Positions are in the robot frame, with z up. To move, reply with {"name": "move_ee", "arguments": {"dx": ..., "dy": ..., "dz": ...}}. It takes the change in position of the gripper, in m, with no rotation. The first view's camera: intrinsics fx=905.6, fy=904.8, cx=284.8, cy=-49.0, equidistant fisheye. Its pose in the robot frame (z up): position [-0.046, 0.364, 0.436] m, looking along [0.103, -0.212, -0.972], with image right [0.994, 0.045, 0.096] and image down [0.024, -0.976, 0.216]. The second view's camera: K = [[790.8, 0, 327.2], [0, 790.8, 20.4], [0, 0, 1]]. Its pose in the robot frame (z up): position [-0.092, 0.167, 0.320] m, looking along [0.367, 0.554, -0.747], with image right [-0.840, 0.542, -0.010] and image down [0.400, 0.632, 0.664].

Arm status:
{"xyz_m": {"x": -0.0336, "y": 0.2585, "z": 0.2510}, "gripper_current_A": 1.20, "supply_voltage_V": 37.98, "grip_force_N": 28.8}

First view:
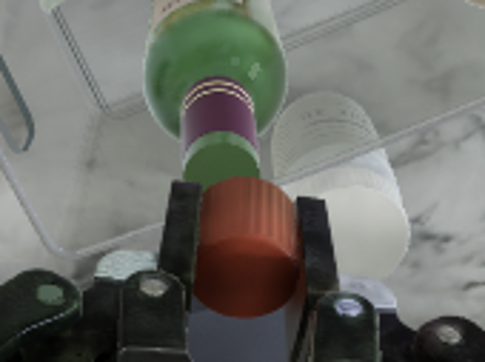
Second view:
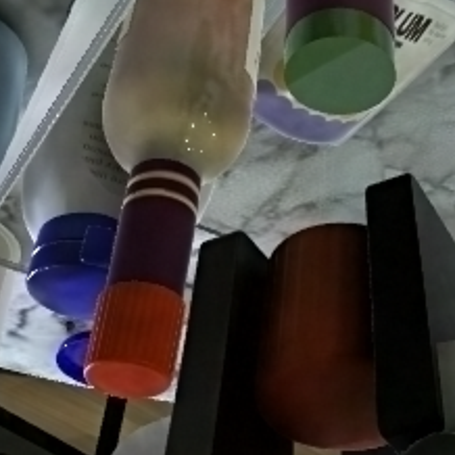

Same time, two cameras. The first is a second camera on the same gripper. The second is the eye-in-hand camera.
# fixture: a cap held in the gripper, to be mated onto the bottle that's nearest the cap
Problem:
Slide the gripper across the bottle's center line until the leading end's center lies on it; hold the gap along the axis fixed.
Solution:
{"name": "move_ee", "arguments": {"dx": -0.0039, "dy": -0.0069, "dz": 0.0000}}
